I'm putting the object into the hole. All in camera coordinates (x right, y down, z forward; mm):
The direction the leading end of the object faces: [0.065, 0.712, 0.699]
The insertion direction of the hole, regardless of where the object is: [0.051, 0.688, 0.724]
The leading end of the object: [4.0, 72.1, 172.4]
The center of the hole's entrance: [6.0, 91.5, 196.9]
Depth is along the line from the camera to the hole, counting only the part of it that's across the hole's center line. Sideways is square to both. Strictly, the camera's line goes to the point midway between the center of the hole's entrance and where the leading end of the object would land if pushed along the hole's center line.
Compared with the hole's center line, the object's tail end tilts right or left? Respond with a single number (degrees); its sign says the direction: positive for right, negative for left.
-1

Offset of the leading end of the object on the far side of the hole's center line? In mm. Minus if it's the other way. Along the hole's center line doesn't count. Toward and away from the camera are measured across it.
-2.8

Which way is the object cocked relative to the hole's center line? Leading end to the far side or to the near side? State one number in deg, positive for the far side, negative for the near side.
-2

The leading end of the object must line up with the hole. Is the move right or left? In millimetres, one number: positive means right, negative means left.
0.6
